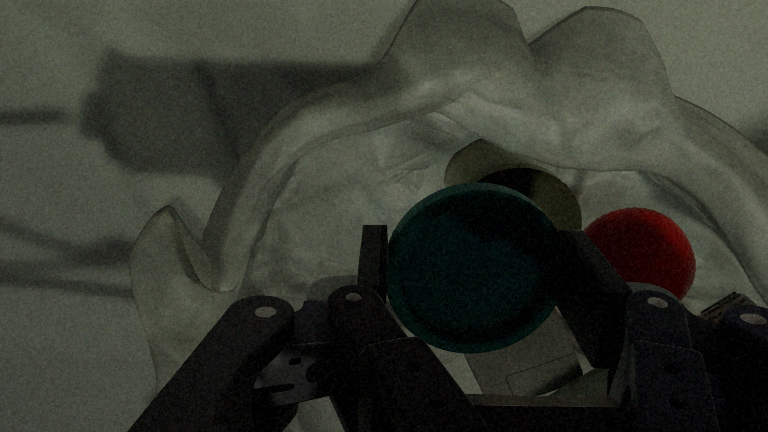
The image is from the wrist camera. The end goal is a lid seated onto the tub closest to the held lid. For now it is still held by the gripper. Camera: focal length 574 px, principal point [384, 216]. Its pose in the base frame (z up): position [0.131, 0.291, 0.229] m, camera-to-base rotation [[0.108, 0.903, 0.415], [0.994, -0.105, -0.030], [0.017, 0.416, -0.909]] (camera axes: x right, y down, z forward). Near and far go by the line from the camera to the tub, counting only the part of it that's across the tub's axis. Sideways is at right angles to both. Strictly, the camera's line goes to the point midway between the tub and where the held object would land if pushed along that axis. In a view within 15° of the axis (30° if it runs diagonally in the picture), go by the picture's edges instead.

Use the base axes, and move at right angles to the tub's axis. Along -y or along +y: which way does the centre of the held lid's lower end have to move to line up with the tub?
+y
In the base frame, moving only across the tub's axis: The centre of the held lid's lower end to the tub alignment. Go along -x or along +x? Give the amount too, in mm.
6 mm +x
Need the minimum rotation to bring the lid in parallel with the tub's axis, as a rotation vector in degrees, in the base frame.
[0, 4, 0]
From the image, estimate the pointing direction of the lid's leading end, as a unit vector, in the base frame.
[0.07, -0.01, -1.00]
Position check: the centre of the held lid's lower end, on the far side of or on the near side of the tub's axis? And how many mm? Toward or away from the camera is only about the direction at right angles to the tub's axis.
12 mm to the near side
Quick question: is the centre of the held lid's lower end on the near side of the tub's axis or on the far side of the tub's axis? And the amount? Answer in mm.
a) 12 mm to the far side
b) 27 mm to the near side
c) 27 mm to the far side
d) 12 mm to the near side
d
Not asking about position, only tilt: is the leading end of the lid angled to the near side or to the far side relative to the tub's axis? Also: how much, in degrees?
4° to the far side
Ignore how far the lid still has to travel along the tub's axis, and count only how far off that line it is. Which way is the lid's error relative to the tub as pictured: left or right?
Left
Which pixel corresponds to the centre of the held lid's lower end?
[472, 265]
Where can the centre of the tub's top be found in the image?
[514, 231]
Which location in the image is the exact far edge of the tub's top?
[535, 284]
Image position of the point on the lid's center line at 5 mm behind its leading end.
[474, 273]
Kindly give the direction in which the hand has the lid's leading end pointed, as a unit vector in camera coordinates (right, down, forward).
[-0.01, -0.35, 0.94]
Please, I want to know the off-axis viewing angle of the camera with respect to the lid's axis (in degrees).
27
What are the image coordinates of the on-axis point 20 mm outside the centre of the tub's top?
[528, 260]
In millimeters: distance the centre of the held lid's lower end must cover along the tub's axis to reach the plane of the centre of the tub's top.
31 mm
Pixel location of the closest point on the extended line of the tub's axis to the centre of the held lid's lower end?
[537, 278]
